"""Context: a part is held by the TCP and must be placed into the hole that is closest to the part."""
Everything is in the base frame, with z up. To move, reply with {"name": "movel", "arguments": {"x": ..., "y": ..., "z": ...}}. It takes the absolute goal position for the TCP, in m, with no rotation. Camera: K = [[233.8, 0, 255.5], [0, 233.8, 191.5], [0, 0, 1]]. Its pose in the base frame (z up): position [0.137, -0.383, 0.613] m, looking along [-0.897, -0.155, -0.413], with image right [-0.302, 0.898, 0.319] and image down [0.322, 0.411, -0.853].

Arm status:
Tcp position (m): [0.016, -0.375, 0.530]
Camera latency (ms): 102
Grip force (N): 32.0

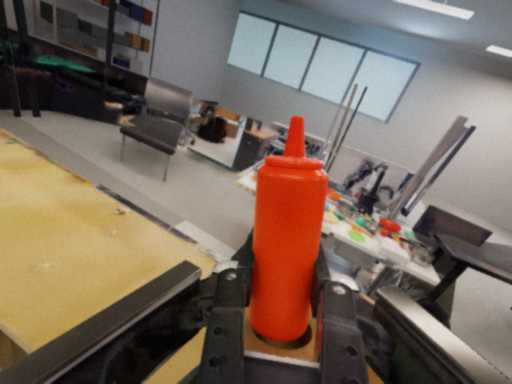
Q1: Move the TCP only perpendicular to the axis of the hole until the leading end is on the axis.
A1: {"name": "movel", "arguments": {"x": 0.016, "y": -0.373, "z": 0.531}}
